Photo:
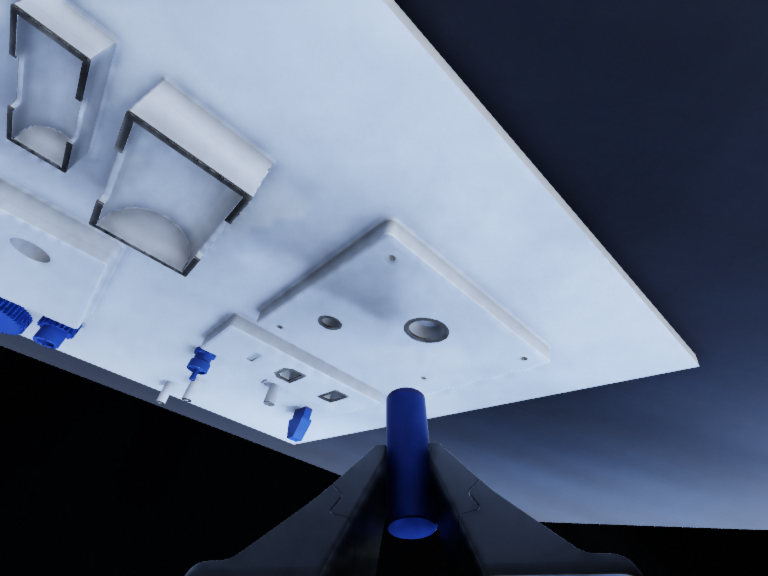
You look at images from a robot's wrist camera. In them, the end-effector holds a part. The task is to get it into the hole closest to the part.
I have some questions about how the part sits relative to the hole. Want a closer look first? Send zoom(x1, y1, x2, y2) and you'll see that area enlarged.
zoom(250, 206, 620, 576)
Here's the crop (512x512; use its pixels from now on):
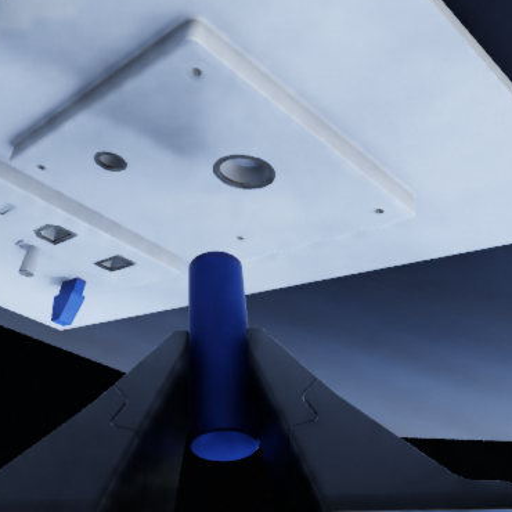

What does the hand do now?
Swing the part's tail end 10° left and 17° away from the camera, pivoting on its leading end. Shift the part 5 mm right and 5 mm away from the camera. Then push it straight in.

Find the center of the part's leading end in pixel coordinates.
[215, 267]

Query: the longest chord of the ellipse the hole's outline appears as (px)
49 px

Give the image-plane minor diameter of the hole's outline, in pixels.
26 px

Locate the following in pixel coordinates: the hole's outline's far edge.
[241, 185]

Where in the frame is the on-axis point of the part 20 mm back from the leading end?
[218, 328]

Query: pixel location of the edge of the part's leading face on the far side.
[214, 284]

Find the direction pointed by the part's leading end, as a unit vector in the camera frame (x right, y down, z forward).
[0.00, -0.58, 0.81]

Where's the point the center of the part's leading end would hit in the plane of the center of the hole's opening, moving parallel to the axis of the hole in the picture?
[231, 162]
